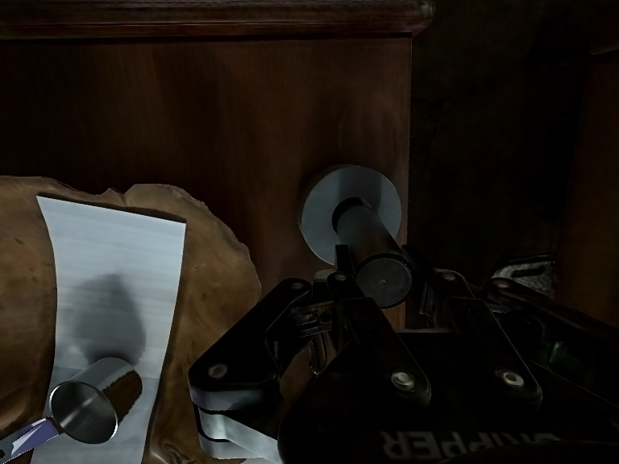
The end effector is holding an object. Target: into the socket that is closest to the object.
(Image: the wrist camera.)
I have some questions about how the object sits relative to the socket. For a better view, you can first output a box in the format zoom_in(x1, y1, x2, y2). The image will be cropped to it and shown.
zoom_in(290, 160, 470, 340)
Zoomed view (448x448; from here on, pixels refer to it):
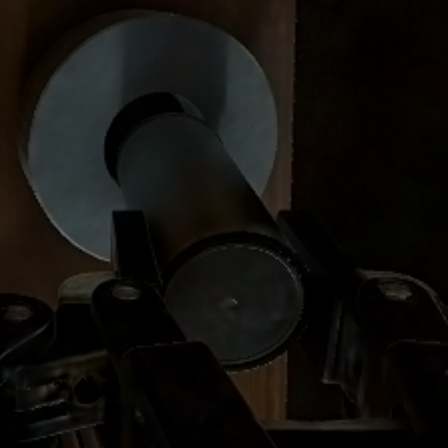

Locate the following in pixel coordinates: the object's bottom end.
[170, 164]

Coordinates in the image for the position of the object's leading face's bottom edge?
[166, 215]

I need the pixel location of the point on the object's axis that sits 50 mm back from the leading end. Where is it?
[202, 238]

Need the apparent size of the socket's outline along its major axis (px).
111 px

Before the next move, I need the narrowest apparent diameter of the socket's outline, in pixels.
101 px

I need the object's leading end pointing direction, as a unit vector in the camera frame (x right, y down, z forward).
[0.00, -0.37, 0.93]

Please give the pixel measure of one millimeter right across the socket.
3.2

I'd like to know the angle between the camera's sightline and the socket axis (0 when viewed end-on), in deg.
22.9°

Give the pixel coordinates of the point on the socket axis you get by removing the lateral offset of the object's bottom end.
[163, 151]

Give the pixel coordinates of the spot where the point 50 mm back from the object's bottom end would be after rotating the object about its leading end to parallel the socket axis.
[241, 218]

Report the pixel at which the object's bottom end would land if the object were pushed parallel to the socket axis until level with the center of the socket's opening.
[163, 160]

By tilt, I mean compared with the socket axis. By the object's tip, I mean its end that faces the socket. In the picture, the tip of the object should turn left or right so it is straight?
left

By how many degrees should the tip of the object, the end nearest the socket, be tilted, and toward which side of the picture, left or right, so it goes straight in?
10.0° to the left

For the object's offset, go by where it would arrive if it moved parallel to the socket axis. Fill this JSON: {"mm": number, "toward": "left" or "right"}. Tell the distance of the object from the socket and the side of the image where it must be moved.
{"mm": 2, "toward": "left"}

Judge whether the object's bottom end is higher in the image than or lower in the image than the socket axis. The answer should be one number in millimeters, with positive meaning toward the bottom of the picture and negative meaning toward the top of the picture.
4

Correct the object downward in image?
No

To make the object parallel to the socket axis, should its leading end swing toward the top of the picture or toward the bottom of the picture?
Down

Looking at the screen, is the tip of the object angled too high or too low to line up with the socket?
Too high
